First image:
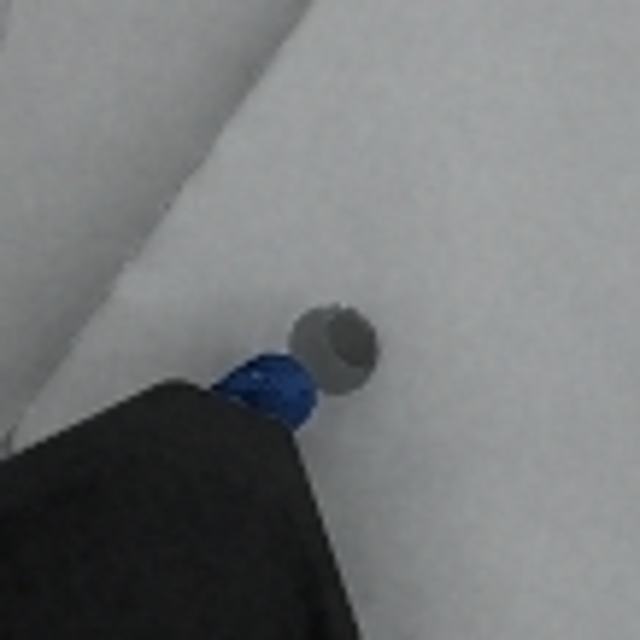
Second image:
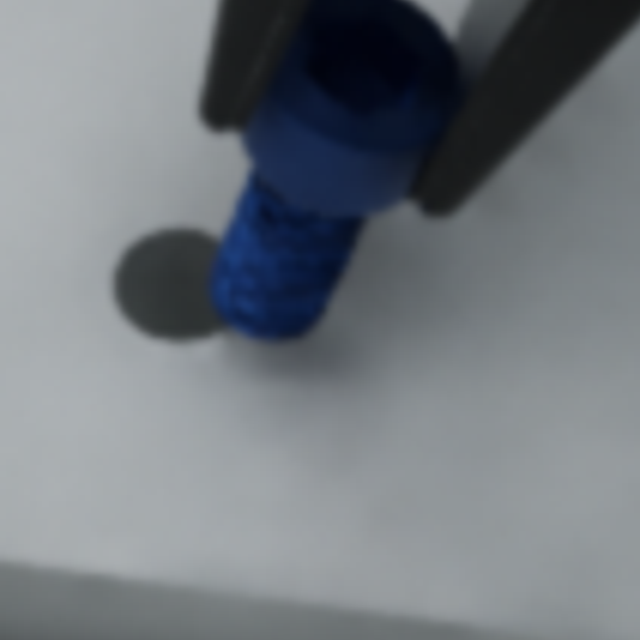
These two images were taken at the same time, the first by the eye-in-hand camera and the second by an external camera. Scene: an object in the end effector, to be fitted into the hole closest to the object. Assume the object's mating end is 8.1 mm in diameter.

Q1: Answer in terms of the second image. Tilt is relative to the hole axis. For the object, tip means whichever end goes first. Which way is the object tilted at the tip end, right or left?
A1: Left
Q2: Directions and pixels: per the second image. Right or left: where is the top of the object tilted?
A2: right
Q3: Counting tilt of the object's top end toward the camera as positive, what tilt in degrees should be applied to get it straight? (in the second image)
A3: -2°
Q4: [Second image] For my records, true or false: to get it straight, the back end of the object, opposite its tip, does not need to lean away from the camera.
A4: False
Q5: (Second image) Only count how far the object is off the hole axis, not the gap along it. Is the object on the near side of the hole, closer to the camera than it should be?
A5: Yes
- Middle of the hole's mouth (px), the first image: (332, 349)
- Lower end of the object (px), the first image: (277, 390)
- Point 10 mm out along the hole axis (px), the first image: (304, 367)
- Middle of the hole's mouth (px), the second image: (180, 283)
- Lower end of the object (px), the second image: (266, 293)
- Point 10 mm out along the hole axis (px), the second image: (182, 201)
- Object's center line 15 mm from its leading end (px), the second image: (316, 177)
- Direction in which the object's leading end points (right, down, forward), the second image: [-0.23, 0.56, 0.79]
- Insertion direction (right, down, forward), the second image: [-0.05, 0.61, 0.79]
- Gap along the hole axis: 0.26 cm
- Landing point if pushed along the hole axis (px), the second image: (265, 314)
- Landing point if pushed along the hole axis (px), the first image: (285, 385)
